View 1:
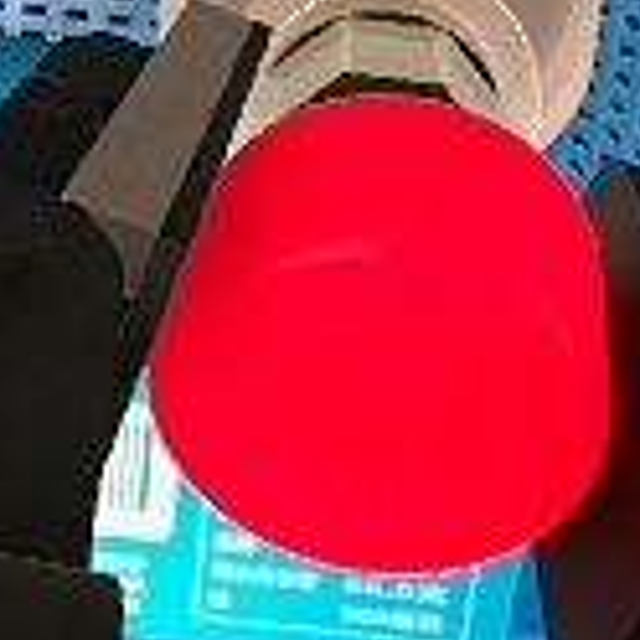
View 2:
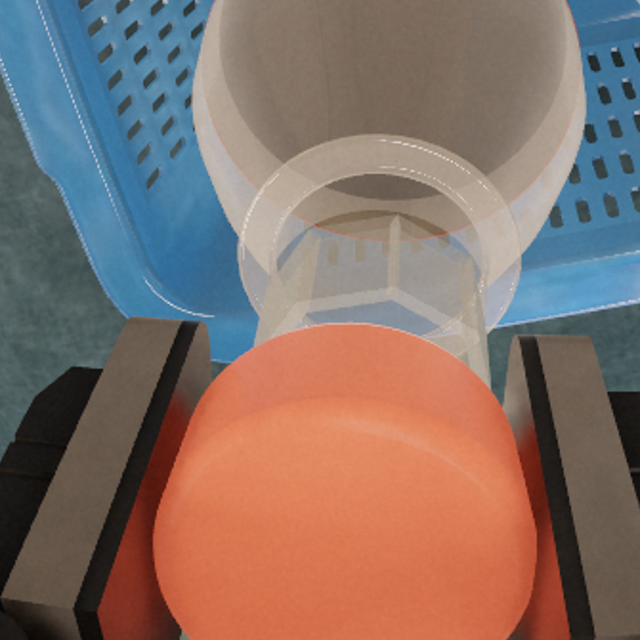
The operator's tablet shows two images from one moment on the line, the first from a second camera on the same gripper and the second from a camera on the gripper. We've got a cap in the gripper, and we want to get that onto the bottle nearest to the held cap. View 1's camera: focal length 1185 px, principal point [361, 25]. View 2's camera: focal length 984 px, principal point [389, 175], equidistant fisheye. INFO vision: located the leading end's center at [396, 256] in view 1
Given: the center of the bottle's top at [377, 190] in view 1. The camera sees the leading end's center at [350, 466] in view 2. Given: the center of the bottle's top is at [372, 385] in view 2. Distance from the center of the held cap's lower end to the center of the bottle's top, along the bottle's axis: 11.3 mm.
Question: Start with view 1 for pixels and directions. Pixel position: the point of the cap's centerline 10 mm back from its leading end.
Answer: [381, 351]

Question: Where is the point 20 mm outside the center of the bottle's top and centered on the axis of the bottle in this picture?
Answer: [376, 306]

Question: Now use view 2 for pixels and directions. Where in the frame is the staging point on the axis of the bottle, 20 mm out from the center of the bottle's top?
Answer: [363, 541]

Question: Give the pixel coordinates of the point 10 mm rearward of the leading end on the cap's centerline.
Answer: [346, 530]

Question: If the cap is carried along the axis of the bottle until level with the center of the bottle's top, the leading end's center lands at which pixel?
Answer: [356, 384]

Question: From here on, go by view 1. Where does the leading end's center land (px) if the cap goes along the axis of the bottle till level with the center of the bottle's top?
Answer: [394, 196]

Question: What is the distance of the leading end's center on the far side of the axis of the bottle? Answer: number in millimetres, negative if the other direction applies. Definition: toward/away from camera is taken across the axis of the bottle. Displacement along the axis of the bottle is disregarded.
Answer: 0.6

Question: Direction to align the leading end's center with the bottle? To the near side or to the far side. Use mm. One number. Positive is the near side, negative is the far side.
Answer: 0.6

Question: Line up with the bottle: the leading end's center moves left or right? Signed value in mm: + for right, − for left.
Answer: -1.4

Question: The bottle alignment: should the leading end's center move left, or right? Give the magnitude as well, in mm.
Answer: 1.4 mm left

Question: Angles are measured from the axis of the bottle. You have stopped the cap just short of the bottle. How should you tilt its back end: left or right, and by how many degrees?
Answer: Right, 6°

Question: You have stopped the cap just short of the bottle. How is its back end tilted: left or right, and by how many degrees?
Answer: Left, 6°

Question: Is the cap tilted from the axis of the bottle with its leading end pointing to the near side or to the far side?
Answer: near side

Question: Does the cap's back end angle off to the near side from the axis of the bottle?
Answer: no
